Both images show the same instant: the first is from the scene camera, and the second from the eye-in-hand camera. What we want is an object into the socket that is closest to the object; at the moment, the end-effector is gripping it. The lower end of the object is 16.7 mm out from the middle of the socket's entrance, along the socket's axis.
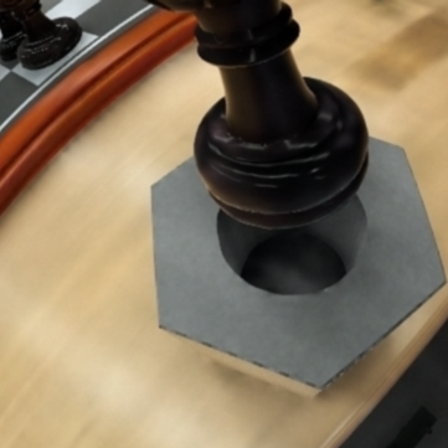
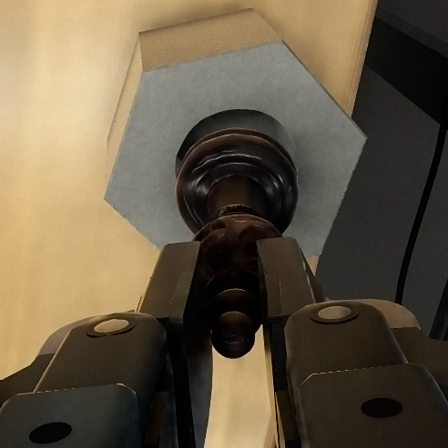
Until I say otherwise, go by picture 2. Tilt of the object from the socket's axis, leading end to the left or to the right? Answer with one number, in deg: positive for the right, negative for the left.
8
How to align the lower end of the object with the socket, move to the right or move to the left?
right
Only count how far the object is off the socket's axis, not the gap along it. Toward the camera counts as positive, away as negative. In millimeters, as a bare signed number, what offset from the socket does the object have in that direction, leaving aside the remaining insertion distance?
3
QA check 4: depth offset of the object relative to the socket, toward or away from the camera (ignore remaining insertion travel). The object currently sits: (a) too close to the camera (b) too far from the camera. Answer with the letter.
a
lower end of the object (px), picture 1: (285, 163)
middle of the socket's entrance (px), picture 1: (291, 222)
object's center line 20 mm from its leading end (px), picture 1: (260, 74)
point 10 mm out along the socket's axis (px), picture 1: (290, 198)
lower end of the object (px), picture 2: (237, 182)
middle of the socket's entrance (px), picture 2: (237, 168)
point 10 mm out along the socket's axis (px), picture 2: (242, 182)
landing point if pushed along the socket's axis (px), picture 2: (228, 159)
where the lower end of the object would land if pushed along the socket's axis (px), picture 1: (288, 209)
